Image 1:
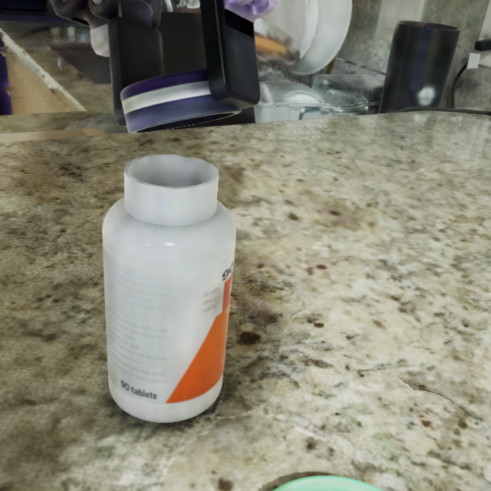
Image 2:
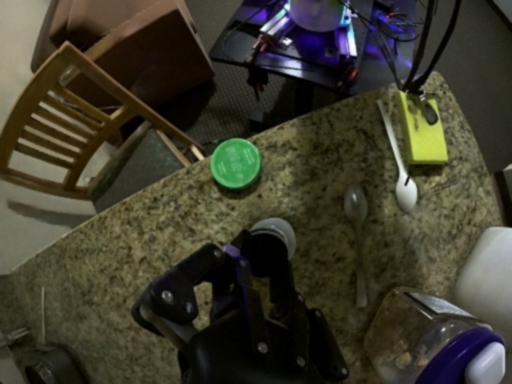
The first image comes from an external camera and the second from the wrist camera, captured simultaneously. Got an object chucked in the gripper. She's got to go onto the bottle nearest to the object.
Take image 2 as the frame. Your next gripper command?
Tilt the object's back end 13° left and 20° toward the top of the picture, pivoting on its leading end. Shift the object 4 mm right. Then slide it straight on.
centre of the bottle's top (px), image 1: [172, 170]
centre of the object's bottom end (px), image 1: [185, 122]
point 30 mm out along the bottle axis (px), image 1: [174, 86]
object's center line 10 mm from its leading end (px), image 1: [179, 93]
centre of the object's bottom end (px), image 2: [261, 249]
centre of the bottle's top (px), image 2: [268, 246]
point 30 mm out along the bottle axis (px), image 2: [265, 251]
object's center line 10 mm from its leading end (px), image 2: [263, 255]
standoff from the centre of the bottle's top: 18 mm
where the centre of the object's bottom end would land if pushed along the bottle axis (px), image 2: [264, 246]
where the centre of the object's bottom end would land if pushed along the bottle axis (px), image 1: [184, 170]
